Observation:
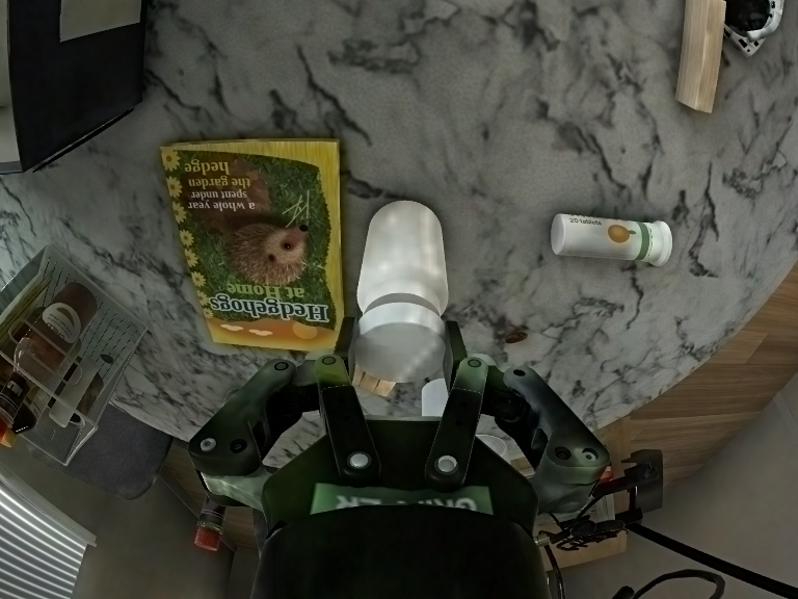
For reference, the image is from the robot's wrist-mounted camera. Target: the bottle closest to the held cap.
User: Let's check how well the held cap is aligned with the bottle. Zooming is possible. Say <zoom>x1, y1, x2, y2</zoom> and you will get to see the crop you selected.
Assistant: <zoom>320, 260, 460, 400</zoom>
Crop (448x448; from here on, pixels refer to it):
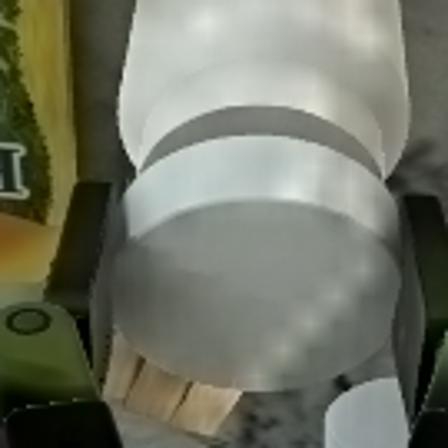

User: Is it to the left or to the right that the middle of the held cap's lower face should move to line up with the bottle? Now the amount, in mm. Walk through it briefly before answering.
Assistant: Leading end at (257, 242), bottle at (260, 201)
Gap along the axis ≈ 7.0 mm
Pushed straight on, it lands at (258, 212)
Its miss has a component of 1.1 px to the left
Scale that way ≈ 6.1 px/mm
Offset = 1.1 / 6.1 = 0.2 mm
So: right, 0.2 mm

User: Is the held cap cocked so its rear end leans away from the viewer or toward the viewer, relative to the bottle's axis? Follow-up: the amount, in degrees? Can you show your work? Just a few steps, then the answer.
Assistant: If it were straight, the held cap would be seen about 46° from end-on
It's seen about 47° from end-on
Its rear end leans 47 - 46 = 1° away from the viewer, so its leading end points toward the viewer
So: away, 1°

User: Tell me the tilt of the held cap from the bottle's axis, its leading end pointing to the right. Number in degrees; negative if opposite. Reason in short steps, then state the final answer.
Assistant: Leading end at (257, 242)
10 mm back along its center line: (257, 289)
If it were straight, that would be at (255, 288)
The difference has a component of 1.7 px to the right
At about 6.45 px/mm, that's 1.7 / 6.45 = 0.3 mm
Its rear end leans asin(0.3 / 10) = 2° that way, so its leading end points to the left
So: -2
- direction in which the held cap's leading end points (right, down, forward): [0.01, -0.67, 0.74]
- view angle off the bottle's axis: 44°
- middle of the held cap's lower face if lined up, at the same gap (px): (259, 232)
